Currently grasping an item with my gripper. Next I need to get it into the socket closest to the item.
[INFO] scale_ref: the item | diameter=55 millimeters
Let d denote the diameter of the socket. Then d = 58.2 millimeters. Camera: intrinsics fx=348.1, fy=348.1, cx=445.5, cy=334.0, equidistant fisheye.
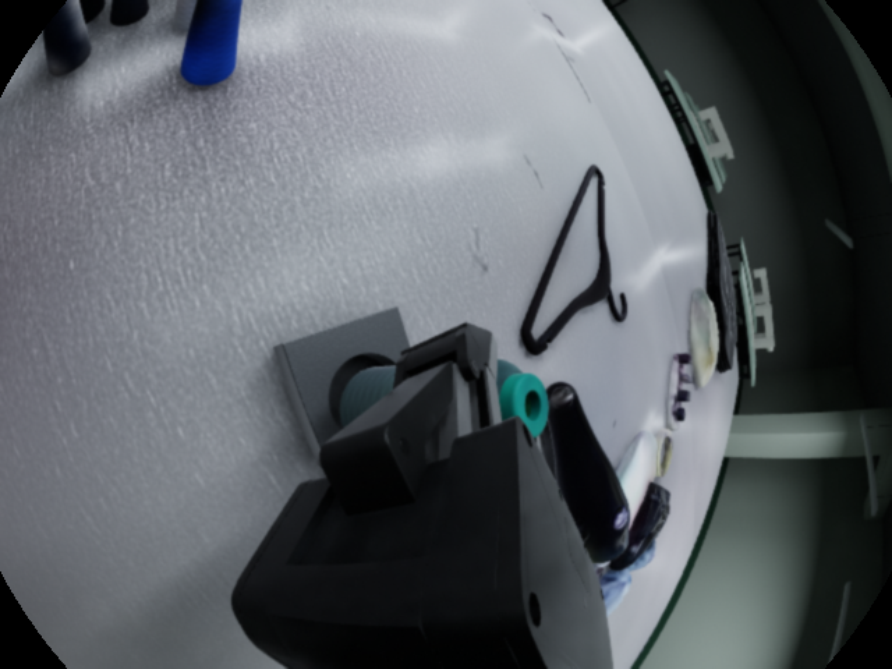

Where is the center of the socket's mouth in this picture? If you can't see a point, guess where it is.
(371, 397)
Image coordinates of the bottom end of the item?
(377, 411)
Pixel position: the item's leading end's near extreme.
(339, 402)
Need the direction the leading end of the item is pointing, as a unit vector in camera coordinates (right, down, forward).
[-0.69, 0.18, 0.70]
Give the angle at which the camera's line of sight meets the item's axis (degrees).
33
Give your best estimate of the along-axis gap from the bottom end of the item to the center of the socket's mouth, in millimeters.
10.1
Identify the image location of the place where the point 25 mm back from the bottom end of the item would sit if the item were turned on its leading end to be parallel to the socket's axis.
(395, 415)
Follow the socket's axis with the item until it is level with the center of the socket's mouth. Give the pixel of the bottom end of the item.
(370, 409)
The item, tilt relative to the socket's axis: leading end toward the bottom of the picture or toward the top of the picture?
down
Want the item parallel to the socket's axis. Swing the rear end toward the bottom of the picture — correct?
yes
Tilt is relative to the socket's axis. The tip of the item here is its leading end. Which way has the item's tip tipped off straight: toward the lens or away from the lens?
Toward the lens, by 7°.
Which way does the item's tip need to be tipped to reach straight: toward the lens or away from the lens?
Away from the lens, by 7°.
